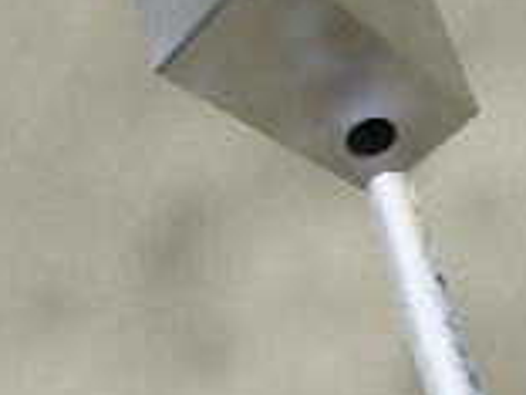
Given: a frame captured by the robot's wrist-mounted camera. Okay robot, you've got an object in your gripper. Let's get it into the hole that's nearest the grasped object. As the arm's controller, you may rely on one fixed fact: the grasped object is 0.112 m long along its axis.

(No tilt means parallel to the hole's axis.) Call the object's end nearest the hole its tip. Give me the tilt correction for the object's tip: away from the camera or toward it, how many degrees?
Toward the camera, 4°
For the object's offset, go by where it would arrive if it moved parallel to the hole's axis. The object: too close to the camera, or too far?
Too far
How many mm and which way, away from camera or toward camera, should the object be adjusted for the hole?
4.1 mm toward the camera.
